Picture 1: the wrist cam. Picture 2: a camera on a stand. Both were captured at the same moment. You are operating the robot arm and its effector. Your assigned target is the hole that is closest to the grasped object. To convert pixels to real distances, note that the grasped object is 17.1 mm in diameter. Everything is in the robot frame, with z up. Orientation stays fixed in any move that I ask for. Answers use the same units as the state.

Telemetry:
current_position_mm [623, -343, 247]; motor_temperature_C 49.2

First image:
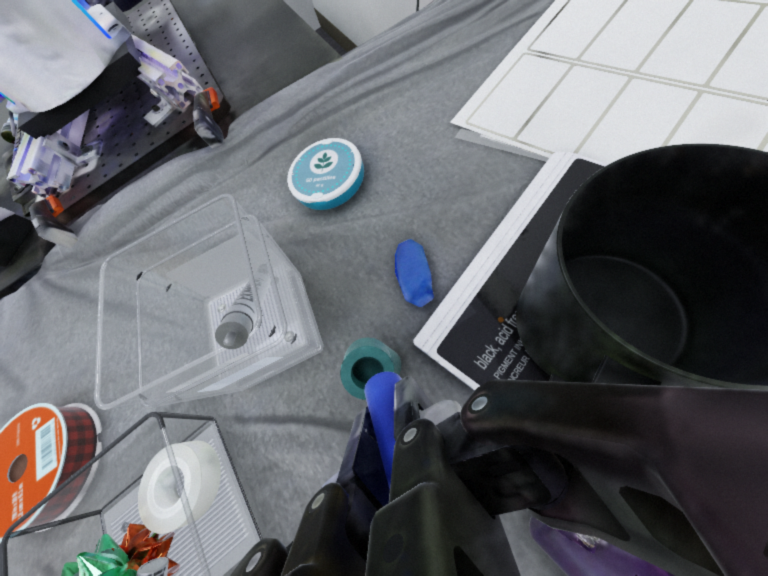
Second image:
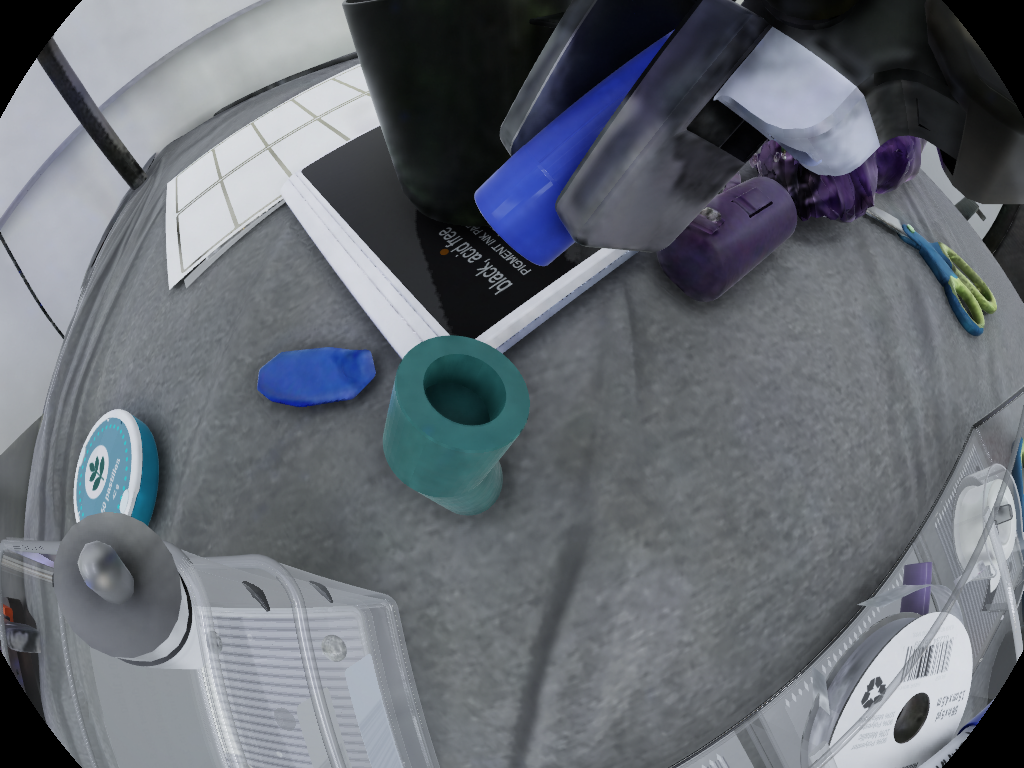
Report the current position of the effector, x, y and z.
[623, -343, 247]
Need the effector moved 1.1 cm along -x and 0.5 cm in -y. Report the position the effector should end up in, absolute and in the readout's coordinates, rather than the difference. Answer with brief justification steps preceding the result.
Now at [623, -343, 247]
Move by [-11, -5, 0]
x: 623 - 11 = 612
y: -343 - 5 = -348
z: 247 + 0 = 247
Answer: [612, -348, 247]
